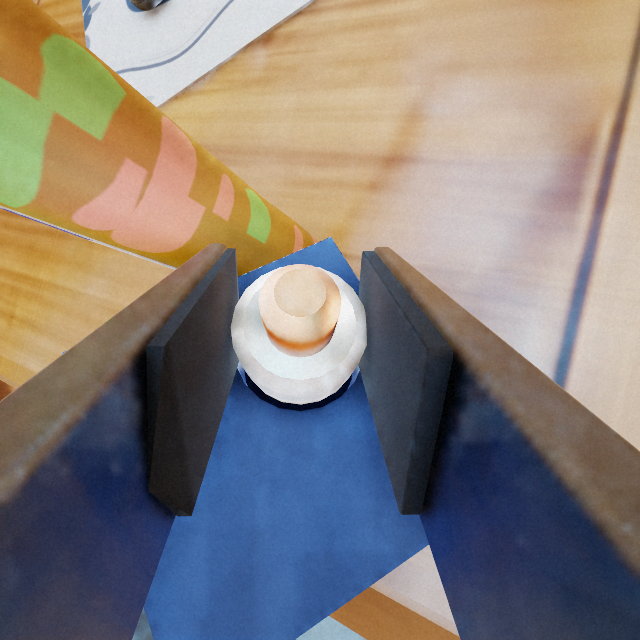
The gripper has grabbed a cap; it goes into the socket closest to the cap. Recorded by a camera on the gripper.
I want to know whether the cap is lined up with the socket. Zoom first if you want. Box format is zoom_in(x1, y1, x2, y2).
zoom_in(170, 280, 440, 550)
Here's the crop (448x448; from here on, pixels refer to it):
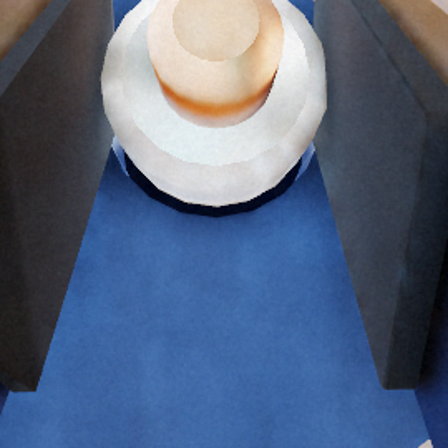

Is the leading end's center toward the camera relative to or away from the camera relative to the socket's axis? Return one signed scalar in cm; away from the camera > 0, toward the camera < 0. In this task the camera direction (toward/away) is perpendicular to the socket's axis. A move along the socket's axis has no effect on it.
-0.16

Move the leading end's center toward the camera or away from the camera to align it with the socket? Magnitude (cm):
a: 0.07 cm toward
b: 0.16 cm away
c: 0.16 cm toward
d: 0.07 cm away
b

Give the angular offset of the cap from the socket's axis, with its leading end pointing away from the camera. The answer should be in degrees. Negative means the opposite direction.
3
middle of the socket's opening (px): (215, 107)
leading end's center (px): (216, 109)
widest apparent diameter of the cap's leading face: 190 px
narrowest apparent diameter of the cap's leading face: 182 px
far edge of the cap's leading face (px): (220, 21)
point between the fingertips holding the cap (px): (216, 37)
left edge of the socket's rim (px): (106, 102)
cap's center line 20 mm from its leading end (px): (216, 69)
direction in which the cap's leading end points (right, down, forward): [-0.05, 0.33, 0.94]
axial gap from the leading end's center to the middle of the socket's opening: 0.39 cm
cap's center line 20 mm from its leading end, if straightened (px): (218, 63)
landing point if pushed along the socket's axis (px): (215, 116)
